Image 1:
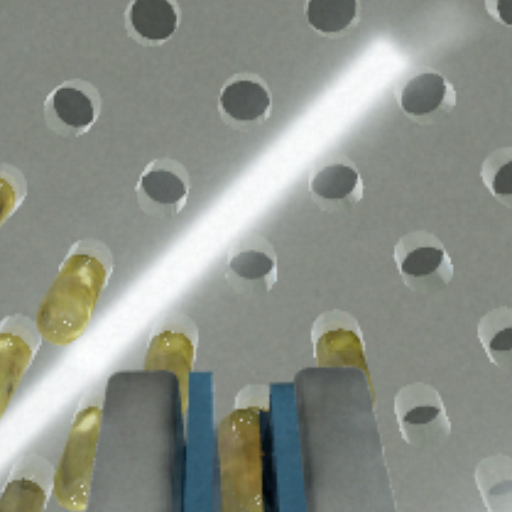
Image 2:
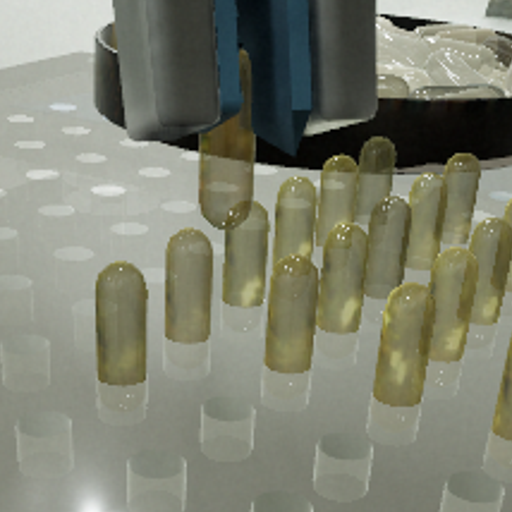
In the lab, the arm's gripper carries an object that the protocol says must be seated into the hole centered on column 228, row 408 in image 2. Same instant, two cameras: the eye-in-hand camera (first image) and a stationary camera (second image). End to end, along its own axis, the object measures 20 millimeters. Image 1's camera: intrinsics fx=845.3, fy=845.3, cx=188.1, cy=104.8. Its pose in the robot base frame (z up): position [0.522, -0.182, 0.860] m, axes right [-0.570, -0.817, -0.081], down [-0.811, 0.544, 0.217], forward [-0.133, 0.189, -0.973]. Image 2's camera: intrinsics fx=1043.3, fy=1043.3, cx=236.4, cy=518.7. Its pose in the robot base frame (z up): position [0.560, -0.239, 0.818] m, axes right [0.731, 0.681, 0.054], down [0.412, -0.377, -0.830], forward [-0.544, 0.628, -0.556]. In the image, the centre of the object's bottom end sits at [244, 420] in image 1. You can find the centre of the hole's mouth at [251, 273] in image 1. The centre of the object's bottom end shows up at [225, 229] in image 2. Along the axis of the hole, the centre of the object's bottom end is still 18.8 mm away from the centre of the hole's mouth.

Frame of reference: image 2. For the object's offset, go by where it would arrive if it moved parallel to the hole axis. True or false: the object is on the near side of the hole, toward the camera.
False

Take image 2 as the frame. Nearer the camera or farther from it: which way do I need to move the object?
Nearer the camera.

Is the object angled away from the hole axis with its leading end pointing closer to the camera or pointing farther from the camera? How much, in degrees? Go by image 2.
Closer, 3°

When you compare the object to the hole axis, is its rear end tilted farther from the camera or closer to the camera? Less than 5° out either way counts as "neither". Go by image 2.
neither

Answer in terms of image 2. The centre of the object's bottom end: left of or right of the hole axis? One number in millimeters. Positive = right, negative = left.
-1.5

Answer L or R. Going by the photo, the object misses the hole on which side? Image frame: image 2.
L

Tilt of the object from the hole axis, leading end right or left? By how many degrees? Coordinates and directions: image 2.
Right, 1°
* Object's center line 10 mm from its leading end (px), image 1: [243, 486]
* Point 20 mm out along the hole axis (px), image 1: [249, 353]
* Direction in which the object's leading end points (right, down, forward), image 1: [0.07, -0.27, 0.96]
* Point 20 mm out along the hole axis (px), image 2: [237, 244]
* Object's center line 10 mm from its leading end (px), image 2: [227, 139]
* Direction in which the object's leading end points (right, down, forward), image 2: [-0.03, 0.86, 0.51]
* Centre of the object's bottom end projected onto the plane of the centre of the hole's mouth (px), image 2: [217, 376]
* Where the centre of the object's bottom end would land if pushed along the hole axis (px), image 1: [246, 335]
